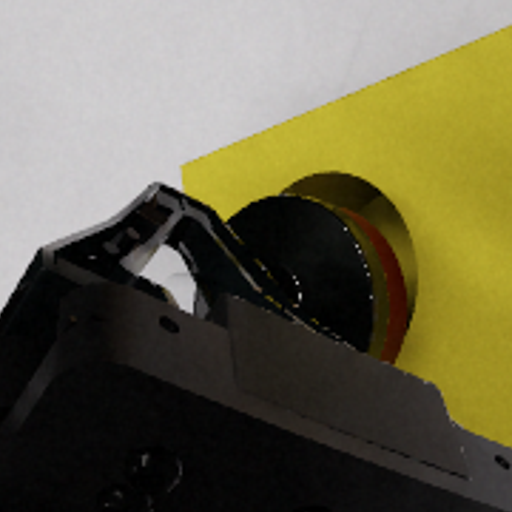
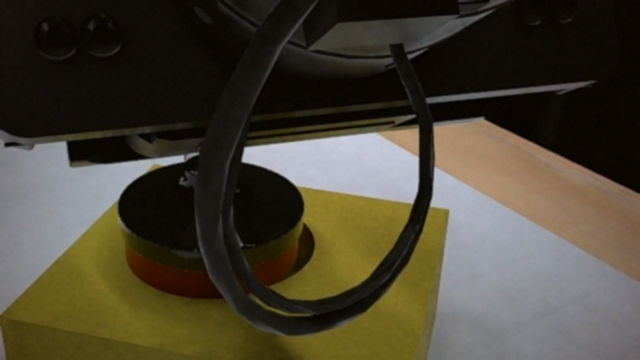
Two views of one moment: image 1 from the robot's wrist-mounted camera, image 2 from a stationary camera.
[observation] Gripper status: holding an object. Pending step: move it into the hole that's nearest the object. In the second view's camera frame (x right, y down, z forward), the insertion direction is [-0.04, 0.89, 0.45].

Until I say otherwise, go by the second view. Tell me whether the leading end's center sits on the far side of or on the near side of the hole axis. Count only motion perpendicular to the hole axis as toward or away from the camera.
near side

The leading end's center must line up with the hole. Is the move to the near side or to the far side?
far side
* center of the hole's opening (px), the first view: (323, 282)
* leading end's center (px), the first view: (319, 309)
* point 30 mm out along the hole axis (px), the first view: (238, 277)
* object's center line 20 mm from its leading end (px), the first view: (265, 309)
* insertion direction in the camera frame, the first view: [0.71, 0.14, 0.69]
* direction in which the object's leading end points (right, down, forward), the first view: [0.69, 0.14, 0.71]
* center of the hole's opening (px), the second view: (226, 241)
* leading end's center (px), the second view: (212, 248)
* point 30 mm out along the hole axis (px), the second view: (225, 150)
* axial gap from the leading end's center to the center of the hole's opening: 0.9 mm
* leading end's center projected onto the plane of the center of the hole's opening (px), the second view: (212, 251)
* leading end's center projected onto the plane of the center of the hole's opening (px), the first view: (321, 309)

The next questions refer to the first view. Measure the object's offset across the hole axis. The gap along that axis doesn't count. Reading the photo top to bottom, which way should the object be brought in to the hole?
Toward the top

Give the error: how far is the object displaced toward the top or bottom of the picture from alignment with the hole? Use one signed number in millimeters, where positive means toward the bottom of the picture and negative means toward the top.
+6.5 mm
